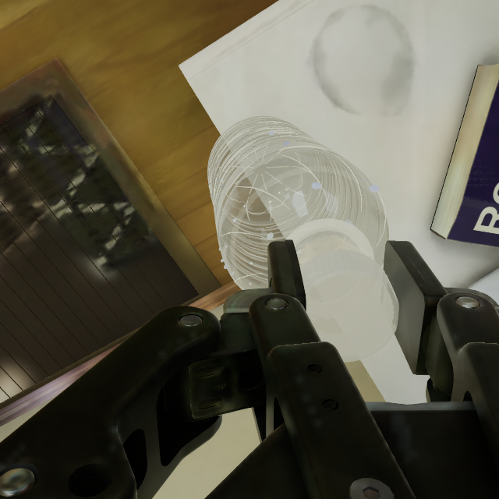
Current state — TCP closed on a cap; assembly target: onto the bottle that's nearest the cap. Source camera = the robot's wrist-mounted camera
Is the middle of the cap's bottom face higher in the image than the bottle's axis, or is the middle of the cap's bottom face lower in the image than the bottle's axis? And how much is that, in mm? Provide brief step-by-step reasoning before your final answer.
Leading end at [339, 295], bottle at [334, 283]
Gap along the axis ≈ 4.5 mm
Pushed straight on, it lands at [335, 289]
Its miss has a component of 6.8 px toward the bottom of the picture
Scale that way ≈ 3.14 px/mm
Offset = 6.8 / 3.14 = 2.2 mm
Final answer: Lower, 2.2 mm
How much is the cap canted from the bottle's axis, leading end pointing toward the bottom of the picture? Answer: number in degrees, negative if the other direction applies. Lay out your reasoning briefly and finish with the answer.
Leading end at [339, 295]
10 mm back along its center line: [345, 312]
If it were straight, that would be at [348, 310]
The difference has a component of 2.5 px toward the bottom of the picture
At about 3.35 px/mm, that's 2.5 / 3.35 = 0.7 mm
Its back end leans asin(0.7 / 10) = 4° that way, so its leading end points toward the top of the picture
Final answer: -4
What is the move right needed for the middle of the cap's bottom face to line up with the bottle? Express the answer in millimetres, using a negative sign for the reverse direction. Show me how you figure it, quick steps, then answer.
Leading end at [339, 295], bottle at [334, 283]
Gap along the axis ≈ 4.5 mm
Pushed straight on, it lands at [335, 289]
Its miss has a component of 1.3 px right
Scale that way ≈ 3.32 px/mm
Offset = 1.3 / 3.32 = 0.4 mm
Final answer: -0.4
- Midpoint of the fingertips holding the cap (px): [336, 273]
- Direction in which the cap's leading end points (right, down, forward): [0.00, -0.39, 0.92]
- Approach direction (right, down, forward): [-0.10, -0.32, 0.94]
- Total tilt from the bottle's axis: 7°
